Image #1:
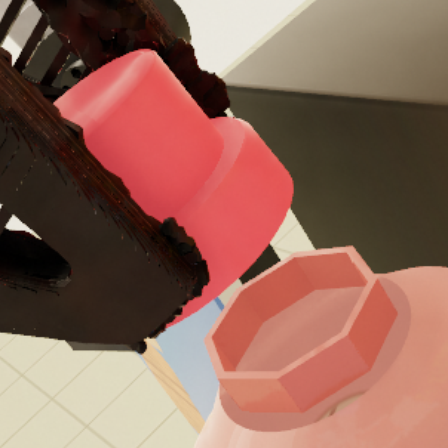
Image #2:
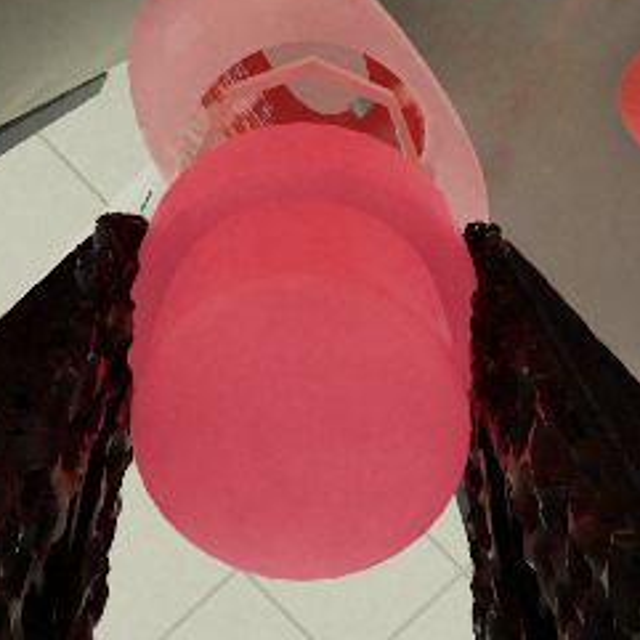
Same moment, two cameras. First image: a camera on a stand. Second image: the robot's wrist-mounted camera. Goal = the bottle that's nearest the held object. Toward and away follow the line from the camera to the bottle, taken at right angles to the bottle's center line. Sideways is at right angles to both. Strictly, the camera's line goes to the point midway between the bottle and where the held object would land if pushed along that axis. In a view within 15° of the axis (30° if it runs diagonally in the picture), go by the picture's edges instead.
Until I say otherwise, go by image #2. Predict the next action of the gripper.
Swing the held object's back end 7° toward the top of the picture, pivoting on its leading end. Move the held object 0.7 cm toward the top of the picture. Then push it straight on.
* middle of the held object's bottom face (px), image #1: (193, 247)
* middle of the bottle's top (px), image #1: (287, 309)
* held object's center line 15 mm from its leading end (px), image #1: (128, 174)
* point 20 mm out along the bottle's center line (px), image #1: (223, 212)
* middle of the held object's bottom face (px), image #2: (303, 283)
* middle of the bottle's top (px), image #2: (307, 181)
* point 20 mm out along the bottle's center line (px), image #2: (308, 225)
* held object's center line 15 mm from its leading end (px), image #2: (301, 357)
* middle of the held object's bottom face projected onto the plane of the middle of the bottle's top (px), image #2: (303, 239)
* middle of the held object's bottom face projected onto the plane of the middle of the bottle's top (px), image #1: (246, 322)
